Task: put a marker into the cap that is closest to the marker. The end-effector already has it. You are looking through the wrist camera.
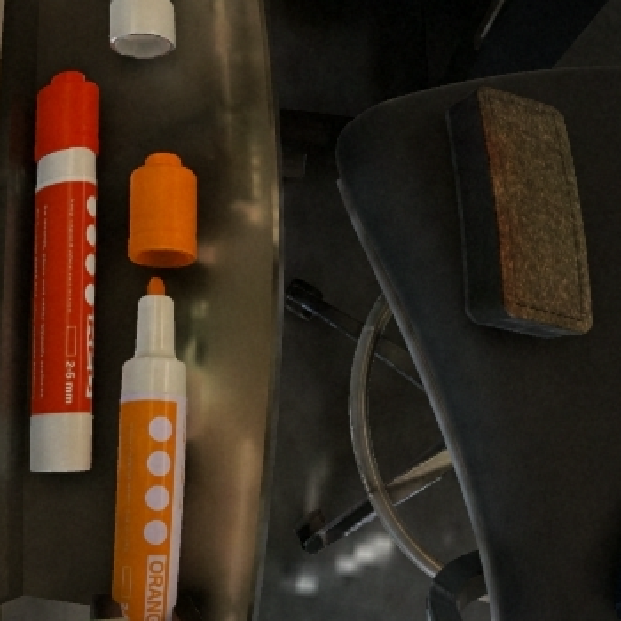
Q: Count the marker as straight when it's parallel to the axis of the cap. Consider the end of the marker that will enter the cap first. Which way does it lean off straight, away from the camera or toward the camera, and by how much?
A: Away from the camera, 6°
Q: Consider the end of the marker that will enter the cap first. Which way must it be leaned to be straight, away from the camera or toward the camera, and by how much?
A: Toward the camera, 6°
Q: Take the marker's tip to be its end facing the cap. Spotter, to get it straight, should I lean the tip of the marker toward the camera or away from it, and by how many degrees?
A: Toward the camera, 6°
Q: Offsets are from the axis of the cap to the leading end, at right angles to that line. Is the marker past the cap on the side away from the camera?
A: Yes
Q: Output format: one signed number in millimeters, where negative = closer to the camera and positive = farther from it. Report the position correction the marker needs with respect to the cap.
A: -4.3
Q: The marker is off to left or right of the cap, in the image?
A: Left
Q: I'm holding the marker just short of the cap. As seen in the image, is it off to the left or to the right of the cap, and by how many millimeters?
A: To the left, 1.5 mm
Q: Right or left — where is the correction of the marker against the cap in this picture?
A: Right
